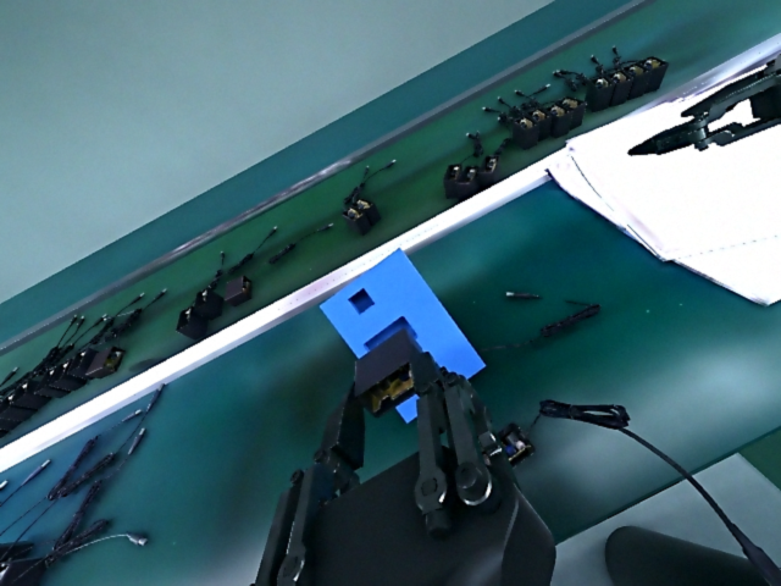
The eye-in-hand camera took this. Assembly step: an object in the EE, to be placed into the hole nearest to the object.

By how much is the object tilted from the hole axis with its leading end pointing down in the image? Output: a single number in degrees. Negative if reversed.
-20
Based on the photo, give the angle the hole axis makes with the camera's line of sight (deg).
13
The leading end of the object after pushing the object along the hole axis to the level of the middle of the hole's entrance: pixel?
[387, 339]
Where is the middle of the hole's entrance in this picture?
[390, 340]
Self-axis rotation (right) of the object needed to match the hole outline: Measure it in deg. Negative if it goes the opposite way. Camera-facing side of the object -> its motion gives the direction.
1
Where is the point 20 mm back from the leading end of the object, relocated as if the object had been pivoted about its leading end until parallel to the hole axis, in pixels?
[388, 361]
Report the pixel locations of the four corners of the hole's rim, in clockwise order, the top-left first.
[362, 344], [402, 315], [419, 336], [378, 366]
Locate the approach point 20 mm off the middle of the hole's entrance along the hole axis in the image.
[391, 345]
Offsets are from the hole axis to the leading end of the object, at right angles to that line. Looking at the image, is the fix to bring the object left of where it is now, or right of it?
The fix is to bring it right.
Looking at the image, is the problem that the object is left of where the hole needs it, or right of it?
It's left of it.
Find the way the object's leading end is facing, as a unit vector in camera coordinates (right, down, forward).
[-0.11, -0.37, 0.92]
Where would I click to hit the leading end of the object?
[388, 354]
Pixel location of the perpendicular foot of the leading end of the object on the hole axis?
[392, 356]
